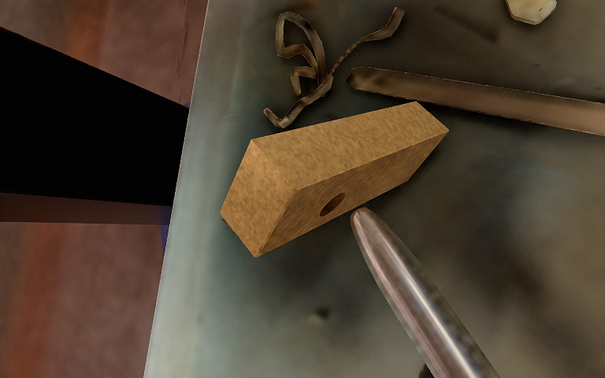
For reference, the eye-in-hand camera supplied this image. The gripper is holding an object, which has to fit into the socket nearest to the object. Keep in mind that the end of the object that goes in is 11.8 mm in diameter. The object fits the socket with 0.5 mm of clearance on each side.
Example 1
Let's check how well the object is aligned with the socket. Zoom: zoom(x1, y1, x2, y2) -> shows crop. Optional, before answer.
zoom(280, 90, 510, 320)
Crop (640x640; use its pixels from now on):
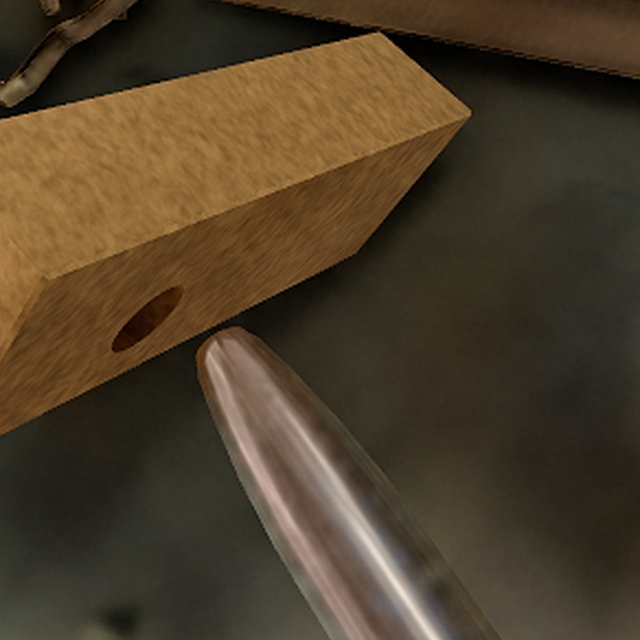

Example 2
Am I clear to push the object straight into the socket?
Not yet. Tilt the object's tail end 9.6 deg to the right and 10.9 deg away from the viewer, pivoting on its leading end. Shift the object 0.0046 m to the left and 0.0135 m away from the viewer. Then slide it straight in.

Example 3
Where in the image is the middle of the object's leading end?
[217, 340]

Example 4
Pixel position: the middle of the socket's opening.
[147, 319]

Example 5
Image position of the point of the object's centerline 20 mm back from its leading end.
[308, 480]

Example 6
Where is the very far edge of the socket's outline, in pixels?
[156, 327]

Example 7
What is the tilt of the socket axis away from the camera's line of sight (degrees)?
74.8

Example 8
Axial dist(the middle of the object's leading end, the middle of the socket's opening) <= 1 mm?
No

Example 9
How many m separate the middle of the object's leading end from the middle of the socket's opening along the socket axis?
0.0114 m

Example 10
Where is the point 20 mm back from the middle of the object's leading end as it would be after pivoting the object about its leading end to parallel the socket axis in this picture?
[336, 466]

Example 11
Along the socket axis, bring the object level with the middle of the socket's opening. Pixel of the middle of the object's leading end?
[154, 273]
